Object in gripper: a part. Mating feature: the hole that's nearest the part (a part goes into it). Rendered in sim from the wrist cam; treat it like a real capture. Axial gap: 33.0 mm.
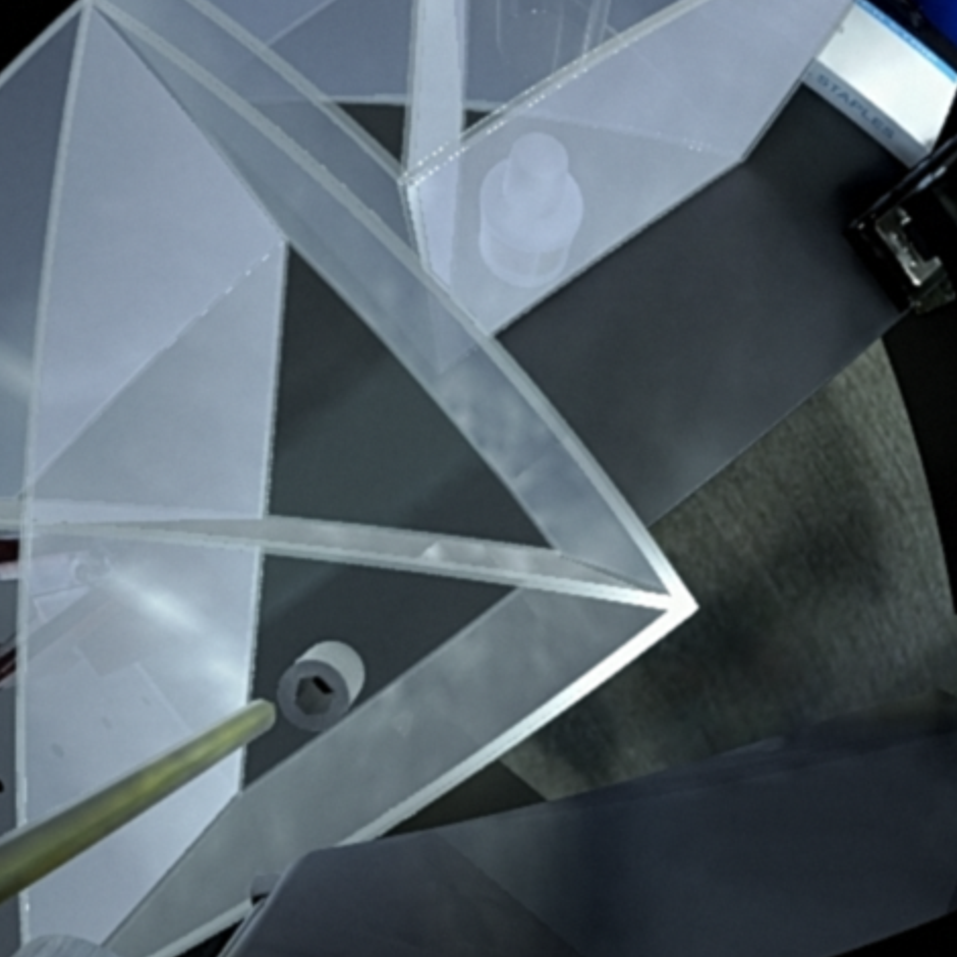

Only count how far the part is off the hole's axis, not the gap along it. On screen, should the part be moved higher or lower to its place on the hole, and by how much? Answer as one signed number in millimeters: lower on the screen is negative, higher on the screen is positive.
-5.0 mm
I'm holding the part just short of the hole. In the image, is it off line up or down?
up
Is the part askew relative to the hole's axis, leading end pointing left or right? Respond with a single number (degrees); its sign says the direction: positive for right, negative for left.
6
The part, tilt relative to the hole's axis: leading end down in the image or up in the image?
down
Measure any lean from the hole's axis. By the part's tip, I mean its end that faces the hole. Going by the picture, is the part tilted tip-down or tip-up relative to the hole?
tip-down
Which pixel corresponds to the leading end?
(277, 704)
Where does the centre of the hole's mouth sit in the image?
(312, 695)
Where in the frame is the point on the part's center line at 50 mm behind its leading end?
(195, 753)
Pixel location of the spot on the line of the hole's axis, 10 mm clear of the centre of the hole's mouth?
(305, 703)
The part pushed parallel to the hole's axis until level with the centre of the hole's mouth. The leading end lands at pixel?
(303, 679)
